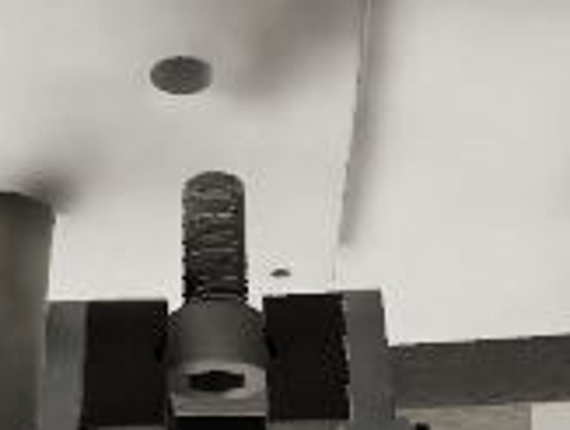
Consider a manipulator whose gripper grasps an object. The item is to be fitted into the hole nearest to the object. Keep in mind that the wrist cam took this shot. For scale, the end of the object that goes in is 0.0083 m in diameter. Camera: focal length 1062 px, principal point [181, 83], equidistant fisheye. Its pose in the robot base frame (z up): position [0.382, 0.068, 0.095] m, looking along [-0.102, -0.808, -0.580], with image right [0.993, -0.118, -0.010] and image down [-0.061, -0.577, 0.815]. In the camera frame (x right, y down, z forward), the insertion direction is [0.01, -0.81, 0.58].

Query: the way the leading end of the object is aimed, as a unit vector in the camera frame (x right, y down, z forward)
[0.00, -0.78, 0.63]
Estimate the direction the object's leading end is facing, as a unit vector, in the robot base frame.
[-0.01, -0.06, -1.00]
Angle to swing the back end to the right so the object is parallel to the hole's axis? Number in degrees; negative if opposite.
-0.4
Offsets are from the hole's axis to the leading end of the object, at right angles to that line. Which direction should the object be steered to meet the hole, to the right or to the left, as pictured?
It should be steered to the left.
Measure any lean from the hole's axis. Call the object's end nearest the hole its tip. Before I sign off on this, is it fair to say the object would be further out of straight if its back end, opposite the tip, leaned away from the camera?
No
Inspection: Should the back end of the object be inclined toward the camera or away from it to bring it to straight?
The back end should be inclined 3.4° away from the camera.
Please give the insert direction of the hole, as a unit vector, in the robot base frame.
[0.00, 0.00, -1.00]
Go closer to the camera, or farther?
Closer.
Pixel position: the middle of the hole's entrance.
[182, 76]
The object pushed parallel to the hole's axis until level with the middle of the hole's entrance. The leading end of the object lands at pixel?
[213, 122]
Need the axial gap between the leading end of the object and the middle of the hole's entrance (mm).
10.2 mm
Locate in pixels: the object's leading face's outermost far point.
[213, 203]
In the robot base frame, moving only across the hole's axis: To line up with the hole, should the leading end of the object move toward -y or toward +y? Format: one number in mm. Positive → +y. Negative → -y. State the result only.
+11.2
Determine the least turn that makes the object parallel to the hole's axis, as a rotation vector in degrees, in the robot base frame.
[3, -1, 0]
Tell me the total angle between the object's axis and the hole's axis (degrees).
3.4°
